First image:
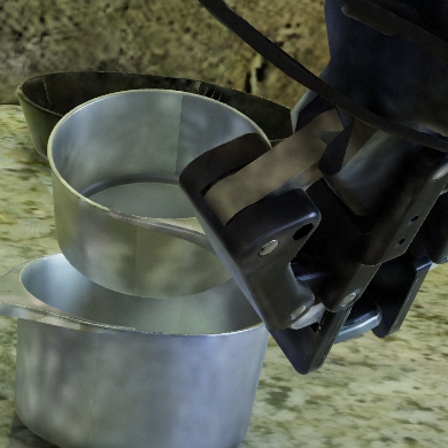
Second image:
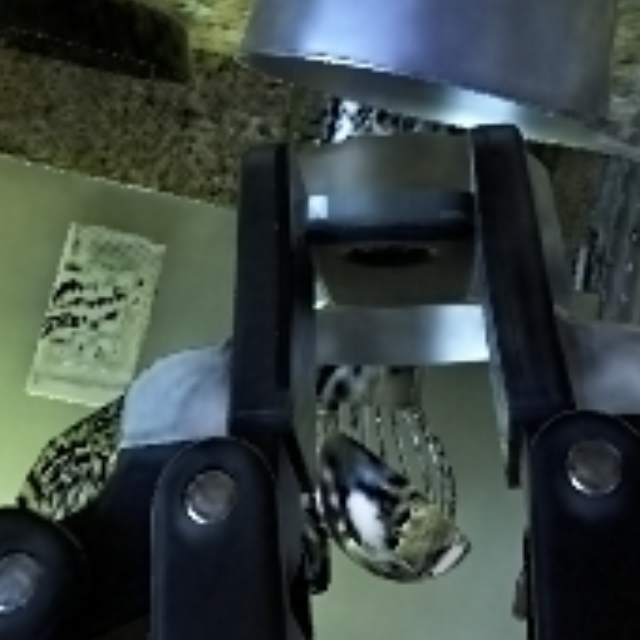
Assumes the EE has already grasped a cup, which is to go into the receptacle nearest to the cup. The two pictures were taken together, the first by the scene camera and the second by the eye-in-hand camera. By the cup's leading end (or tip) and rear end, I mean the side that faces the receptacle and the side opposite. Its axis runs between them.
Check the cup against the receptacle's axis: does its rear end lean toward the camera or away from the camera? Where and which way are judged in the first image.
toward
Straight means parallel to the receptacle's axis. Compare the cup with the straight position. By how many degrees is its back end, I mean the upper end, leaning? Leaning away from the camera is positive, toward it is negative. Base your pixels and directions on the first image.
-22°
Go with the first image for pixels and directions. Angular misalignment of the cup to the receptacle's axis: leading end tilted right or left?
right
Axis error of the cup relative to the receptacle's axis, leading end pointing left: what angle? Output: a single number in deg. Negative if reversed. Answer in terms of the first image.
-3
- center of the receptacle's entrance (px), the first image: (148, 289)
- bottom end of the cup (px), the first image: (155, 237)
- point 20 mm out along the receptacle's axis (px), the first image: (155, 231)
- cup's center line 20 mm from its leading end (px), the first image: (158, 188)
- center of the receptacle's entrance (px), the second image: (416, 101)
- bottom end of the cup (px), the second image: (402, 180)
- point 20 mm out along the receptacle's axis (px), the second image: (398, 187)
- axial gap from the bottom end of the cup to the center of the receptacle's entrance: 18 mm
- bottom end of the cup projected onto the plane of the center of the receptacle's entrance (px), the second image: (419, 101)
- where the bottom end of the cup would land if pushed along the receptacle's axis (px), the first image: (148, 290)
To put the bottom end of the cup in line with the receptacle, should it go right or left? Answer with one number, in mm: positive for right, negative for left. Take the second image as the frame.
-1
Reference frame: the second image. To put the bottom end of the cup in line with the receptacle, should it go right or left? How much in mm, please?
left, 1 mm
